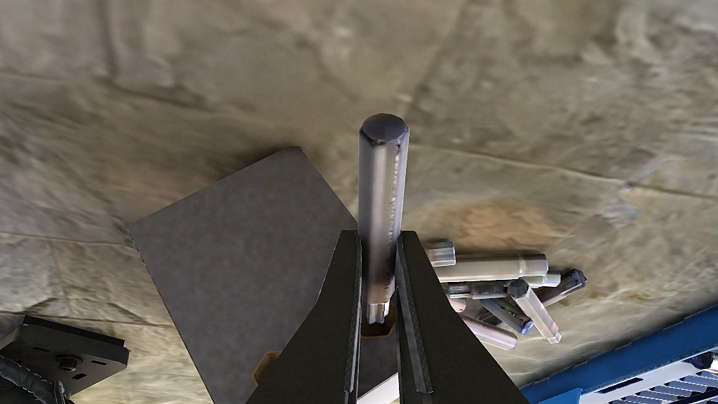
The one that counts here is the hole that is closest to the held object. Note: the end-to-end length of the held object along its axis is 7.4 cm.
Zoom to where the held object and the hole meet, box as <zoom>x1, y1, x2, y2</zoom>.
<zoom>300, 250, 430, 380</zoom>
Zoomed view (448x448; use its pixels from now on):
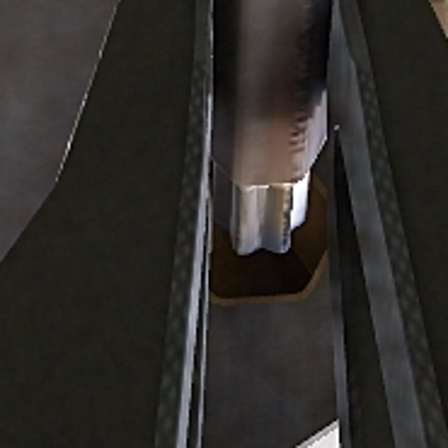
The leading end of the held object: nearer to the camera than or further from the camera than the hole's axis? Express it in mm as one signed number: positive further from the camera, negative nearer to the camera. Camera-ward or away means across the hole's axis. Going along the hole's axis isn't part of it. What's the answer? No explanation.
0
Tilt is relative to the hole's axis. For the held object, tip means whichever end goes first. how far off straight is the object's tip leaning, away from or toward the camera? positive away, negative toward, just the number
-9°
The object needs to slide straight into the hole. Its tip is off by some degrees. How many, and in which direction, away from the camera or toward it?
9 degrees, toward the camera.
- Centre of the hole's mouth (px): (255, 226)
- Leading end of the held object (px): (258, 221)
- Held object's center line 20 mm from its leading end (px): (265, 90)
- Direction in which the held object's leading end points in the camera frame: [-0.01, 0.68, 0.73]
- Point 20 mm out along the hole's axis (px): (258, 129)
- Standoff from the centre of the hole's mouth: 1 mm
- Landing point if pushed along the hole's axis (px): (258, 227)
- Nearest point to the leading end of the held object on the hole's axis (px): (256, 220)
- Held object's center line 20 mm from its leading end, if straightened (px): (262, 123)
